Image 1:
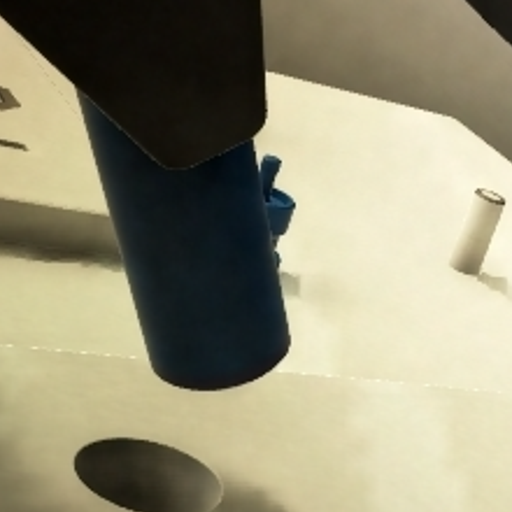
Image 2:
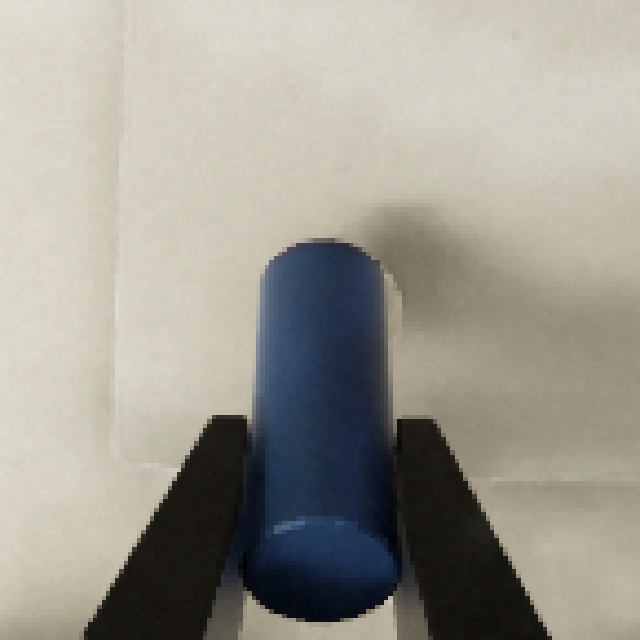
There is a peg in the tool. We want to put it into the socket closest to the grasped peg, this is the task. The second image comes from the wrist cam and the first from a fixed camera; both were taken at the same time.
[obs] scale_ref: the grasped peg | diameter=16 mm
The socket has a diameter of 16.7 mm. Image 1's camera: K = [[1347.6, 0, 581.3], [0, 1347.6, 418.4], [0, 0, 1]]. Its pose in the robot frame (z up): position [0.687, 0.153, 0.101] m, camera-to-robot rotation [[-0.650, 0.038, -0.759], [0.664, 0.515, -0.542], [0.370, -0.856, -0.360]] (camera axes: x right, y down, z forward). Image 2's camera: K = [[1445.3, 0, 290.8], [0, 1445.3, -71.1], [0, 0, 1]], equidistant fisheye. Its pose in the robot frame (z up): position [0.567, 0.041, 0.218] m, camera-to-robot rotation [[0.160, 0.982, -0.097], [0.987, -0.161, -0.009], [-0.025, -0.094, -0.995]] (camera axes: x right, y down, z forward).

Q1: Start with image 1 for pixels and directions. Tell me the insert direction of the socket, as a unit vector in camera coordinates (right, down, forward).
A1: [-0.37, 0.86, 0.36]

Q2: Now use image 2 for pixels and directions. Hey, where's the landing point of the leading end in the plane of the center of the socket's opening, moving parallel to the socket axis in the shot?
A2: (323, 271)

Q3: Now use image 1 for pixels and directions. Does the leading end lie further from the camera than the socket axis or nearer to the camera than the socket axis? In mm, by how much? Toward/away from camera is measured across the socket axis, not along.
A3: further, 4.4 mm

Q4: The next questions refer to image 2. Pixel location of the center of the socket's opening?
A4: (339, 308)

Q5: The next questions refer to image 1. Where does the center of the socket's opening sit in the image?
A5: (150, 475)

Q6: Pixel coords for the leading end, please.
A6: (221, 351)

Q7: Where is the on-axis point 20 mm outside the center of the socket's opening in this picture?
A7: (195, 324)

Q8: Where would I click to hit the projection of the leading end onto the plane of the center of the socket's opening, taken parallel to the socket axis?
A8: (185, 466)

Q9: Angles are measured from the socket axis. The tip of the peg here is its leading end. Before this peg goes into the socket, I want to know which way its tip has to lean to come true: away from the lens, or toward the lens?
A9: Toward the lens

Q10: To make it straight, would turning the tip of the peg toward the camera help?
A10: Yes

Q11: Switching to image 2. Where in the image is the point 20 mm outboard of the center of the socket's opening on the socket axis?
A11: (340, 335)

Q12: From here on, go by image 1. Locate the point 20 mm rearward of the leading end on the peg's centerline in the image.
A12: (186, 199)

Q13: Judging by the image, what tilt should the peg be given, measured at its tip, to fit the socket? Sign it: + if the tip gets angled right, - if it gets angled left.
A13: -24°

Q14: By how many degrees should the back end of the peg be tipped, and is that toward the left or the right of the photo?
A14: 24°, toward the right.

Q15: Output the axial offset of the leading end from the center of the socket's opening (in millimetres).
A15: 15.8 mm

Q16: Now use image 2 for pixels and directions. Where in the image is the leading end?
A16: (323, 288)

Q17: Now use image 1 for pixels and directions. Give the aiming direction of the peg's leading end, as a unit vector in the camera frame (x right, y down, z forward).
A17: [0.02, 0.78, 0.63]

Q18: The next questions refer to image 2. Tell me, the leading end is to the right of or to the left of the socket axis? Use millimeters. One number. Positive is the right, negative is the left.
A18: -2.2

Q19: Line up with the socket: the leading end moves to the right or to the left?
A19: right

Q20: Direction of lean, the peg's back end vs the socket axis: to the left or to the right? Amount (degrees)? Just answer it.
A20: 0 deg
